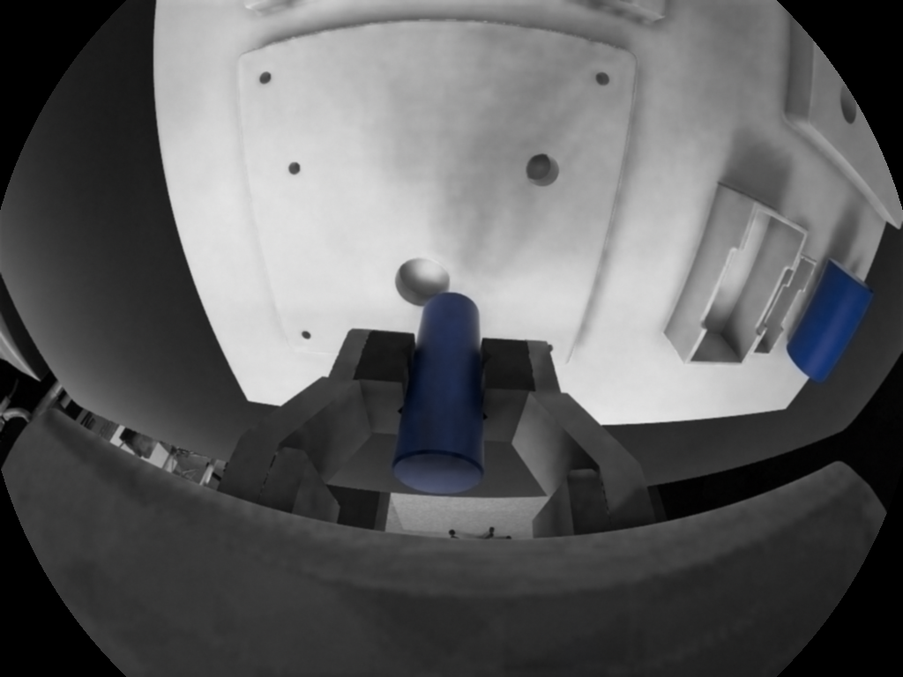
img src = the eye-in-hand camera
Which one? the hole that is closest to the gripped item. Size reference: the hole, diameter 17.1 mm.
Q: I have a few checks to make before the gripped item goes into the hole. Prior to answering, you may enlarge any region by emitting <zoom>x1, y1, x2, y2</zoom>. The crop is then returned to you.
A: <zoom>280, 190, 650, 560</zoom>
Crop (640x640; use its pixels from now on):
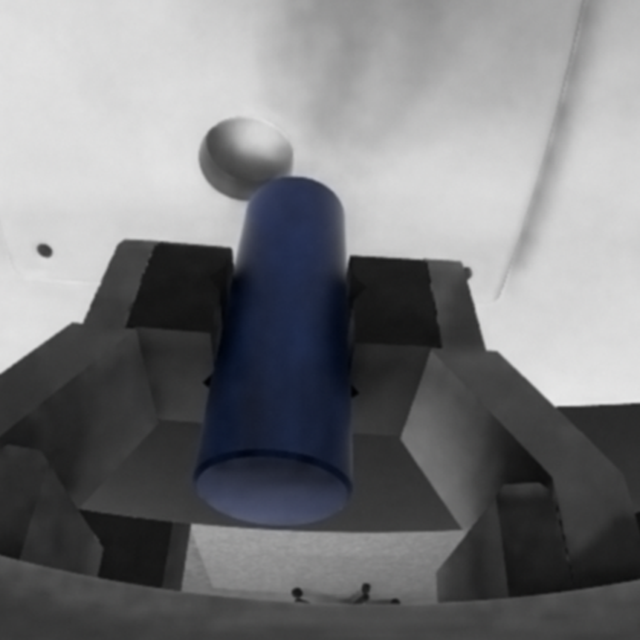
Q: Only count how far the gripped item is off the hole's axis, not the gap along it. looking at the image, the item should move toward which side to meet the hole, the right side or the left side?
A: the left side
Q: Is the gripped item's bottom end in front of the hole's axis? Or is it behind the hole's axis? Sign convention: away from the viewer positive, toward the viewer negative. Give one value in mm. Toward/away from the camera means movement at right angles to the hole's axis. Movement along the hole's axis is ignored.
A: 2.1
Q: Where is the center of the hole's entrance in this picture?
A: (246, 160)
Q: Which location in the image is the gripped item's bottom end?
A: (295, 217)
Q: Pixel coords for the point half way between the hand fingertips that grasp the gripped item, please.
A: (289, 280)
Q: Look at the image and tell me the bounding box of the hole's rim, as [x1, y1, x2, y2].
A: [199, 117, 294, 200]
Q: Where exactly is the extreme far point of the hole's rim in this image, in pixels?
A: (241, 200)
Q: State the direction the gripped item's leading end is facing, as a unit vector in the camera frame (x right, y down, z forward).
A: [0.05, -0.62, 0.78]
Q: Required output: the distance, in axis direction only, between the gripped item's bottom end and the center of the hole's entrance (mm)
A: 12.8
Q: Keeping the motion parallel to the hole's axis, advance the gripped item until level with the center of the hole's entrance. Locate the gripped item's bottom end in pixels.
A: (297, 178)
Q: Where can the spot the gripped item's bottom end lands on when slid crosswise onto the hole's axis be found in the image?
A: (237, 198)
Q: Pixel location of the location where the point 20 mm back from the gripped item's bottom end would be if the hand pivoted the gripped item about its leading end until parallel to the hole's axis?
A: (289, 301)
